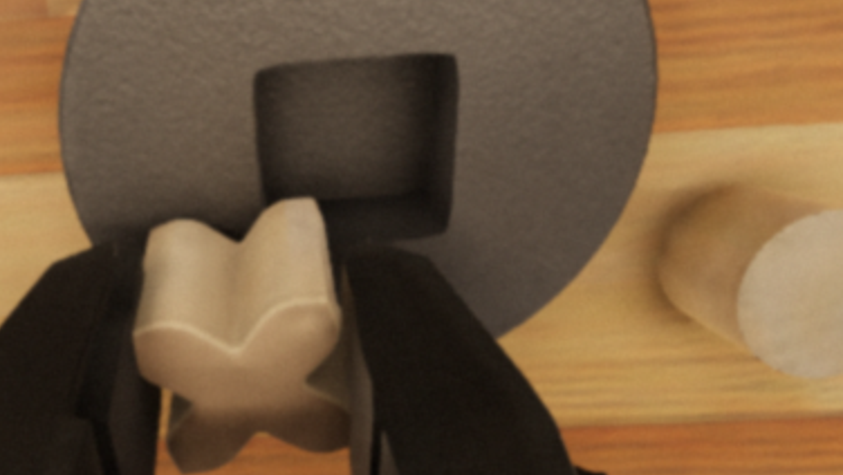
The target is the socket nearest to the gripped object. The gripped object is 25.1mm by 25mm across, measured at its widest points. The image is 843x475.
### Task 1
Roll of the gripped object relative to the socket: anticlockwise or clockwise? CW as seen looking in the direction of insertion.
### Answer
anticlockwise
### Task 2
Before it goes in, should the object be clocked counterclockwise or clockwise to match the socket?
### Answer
clockwise
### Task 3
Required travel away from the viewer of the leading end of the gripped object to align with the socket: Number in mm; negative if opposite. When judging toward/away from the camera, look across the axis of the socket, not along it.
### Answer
-16.4
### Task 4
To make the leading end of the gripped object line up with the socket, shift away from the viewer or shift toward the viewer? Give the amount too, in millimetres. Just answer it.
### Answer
toward, 16.4 mm
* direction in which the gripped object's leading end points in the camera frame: [-0.01, -0.56, 0.83]
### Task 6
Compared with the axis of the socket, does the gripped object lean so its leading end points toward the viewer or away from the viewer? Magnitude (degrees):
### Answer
toward, 1.5 degrees
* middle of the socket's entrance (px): [356, 157]
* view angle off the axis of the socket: 23.7 degrees
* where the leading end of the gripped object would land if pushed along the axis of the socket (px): [249, 271]
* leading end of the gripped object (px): [249, 279]
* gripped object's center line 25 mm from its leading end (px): [248, 391]
